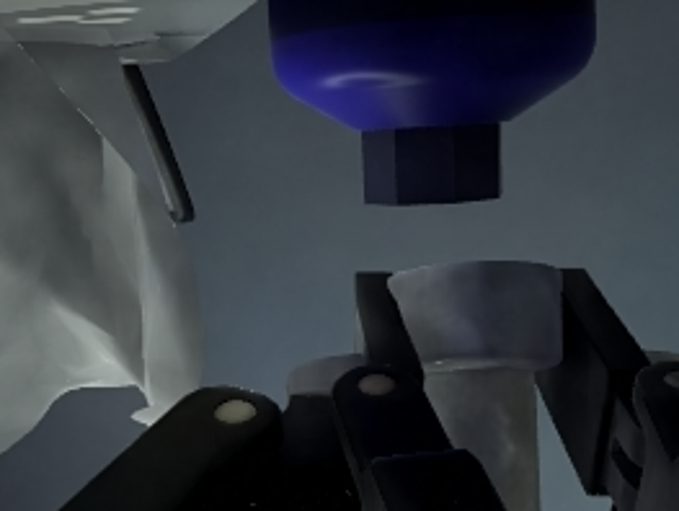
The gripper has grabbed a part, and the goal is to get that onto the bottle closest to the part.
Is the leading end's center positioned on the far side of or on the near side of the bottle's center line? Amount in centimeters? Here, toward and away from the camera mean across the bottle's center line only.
Hard to tell from this view: somewhere between 1.60 cm to the near side and 0.70 cm to the far side. A closer look or another angle would help.

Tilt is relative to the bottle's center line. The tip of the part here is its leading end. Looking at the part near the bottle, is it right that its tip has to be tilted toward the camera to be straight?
Yes

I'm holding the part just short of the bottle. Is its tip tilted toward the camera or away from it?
Away from the camera.

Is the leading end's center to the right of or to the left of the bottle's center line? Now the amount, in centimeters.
Right, 0.59 cm

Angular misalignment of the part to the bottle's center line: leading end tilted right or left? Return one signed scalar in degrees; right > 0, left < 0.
-1
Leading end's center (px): (472, 277)
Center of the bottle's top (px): (434, 199)
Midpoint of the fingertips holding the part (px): (463, 318)
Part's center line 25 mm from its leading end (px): (479, 427)
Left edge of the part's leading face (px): (386, 281)
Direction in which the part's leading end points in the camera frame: [-0.02, -0.99, 0.12]
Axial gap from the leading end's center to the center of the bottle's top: 1.31 cm
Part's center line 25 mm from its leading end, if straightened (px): (475, 421)
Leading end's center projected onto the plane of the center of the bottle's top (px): (470, 197)
